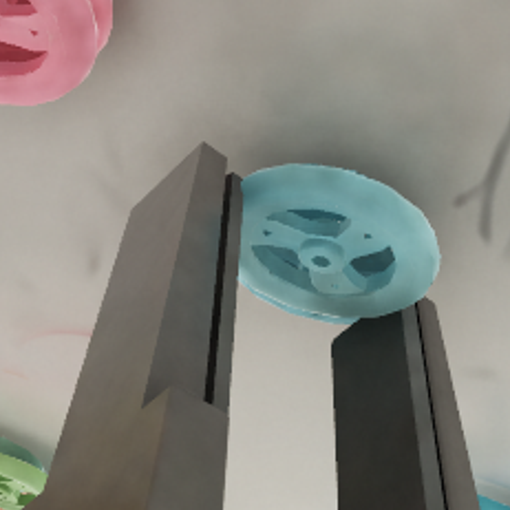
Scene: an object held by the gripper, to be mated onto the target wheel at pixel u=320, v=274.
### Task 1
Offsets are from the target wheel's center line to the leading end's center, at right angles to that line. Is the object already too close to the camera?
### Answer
Yes
